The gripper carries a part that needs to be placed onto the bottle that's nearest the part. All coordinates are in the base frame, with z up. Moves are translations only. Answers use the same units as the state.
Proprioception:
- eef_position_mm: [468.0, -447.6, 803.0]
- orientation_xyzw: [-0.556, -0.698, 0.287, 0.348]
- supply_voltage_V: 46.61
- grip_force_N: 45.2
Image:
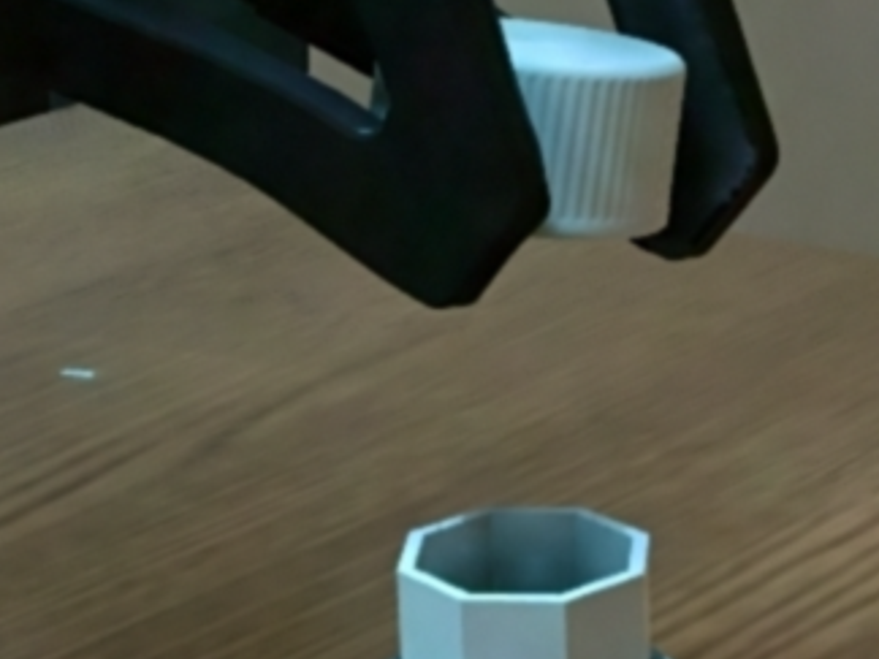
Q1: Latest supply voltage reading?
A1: 46.61 V

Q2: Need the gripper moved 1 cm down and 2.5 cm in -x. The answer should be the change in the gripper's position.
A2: [-25.0, 0.0, -10.0]
